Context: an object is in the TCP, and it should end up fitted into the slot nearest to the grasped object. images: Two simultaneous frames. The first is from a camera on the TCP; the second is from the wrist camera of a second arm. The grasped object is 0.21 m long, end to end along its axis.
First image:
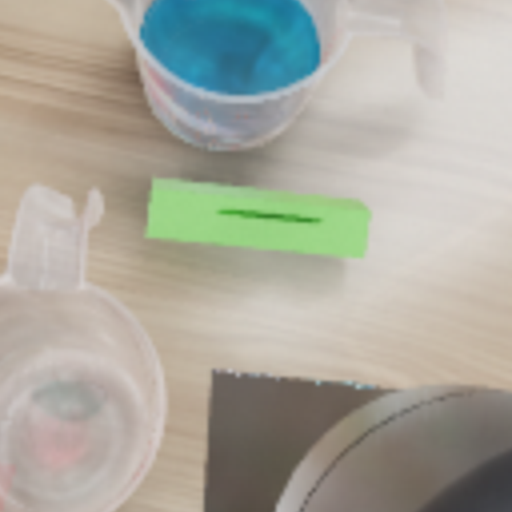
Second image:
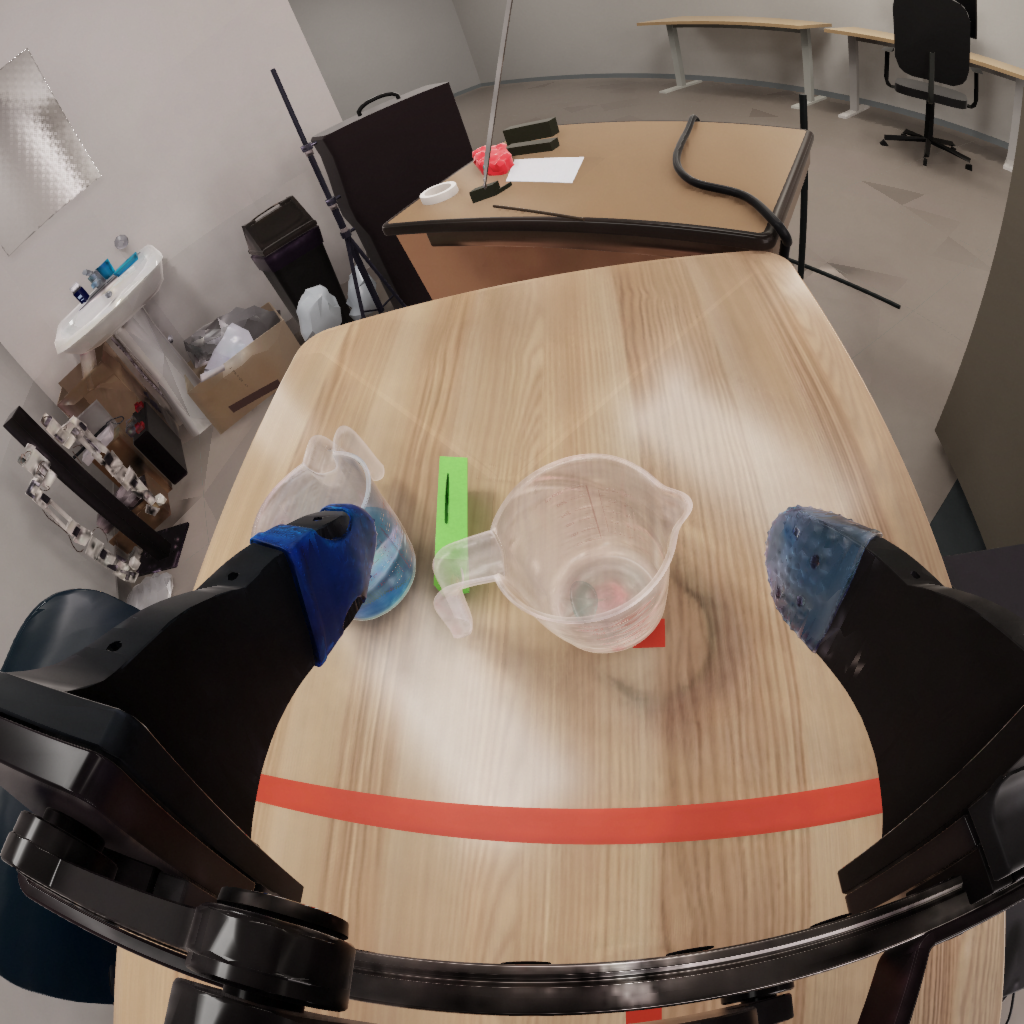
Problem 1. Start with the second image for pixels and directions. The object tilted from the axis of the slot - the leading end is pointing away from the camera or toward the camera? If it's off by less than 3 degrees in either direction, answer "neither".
neither

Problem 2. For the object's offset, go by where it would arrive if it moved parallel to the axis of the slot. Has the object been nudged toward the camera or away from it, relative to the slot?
Toward it

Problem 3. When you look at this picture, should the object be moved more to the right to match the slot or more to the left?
left
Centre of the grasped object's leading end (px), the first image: [307, 379]
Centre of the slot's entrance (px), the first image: [272, 216]
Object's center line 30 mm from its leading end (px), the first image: [320, 424]
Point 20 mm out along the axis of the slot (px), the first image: [276, 225]
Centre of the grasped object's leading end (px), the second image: [484, 176]
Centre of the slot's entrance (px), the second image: [447, 497]
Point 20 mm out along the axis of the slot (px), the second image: [448, 476]
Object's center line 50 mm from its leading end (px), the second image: [499, 63]
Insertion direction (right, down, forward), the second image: [-0.14, 0.65, 0.75]
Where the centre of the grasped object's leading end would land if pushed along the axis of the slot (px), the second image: [449, 507]
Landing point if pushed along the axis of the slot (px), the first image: [250, 219]
